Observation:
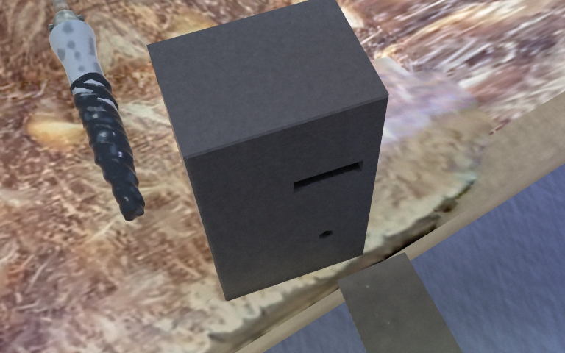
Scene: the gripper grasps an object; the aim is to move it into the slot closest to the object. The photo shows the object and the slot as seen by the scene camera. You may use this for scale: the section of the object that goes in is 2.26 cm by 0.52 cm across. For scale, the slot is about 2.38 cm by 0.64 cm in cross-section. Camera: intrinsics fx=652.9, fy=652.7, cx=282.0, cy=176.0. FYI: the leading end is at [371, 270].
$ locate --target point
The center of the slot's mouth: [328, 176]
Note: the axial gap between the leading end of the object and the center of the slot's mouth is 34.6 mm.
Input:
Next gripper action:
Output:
Swing the object's back end 6° away from the camera, pivoting on its leading end. Turn it 8° clockwise, as seen from its back end. Then push it straight in.
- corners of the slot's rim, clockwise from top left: [293, 182], [363, 160], [362, 170], [293, 192]
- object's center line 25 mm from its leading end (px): [409, 345]
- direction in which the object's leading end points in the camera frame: [-0.33, -0.74, 0.59]
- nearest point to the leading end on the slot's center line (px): [371, 269]
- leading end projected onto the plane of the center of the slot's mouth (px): [328, 176]
